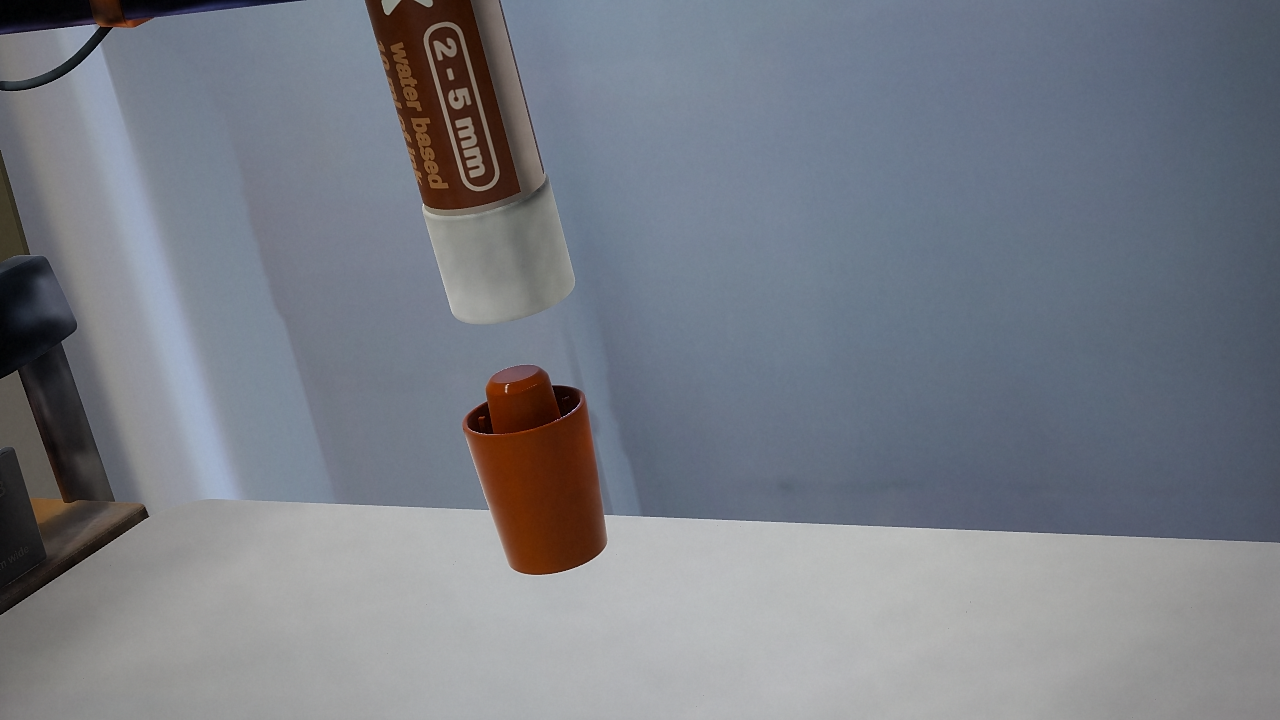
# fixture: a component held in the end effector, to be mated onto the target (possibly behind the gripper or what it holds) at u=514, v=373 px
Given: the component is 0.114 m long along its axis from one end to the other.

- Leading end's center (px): (513, 297)
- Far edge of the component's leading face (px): (508, 275)
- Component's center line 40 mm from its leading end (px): (439, 23)
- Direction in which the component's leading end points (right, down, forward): [0.22, 0.89, 0.41]
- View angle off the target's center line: 71.4°
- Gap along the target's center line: 10.2 mm
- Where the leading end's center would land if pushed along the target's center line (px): (530, 363)

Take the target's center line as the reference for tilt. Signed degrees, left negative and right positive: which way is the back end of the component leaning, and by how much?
-1.6°

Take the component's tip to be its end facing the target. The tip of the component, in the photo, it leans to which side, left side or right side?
right

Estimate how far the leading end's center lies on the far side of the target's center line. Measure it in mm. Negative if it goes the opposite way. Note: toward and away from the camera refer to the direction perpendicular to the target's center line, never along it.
2.8

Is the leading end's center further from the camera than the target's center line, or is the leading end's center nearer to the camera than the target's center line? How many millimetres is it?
Further, 2.8 mm

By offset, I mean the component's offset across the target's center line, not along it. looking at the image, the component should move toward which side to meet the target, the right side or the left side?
the left side

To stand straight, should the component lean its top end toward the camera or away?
away
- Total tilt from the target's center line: 5.2°
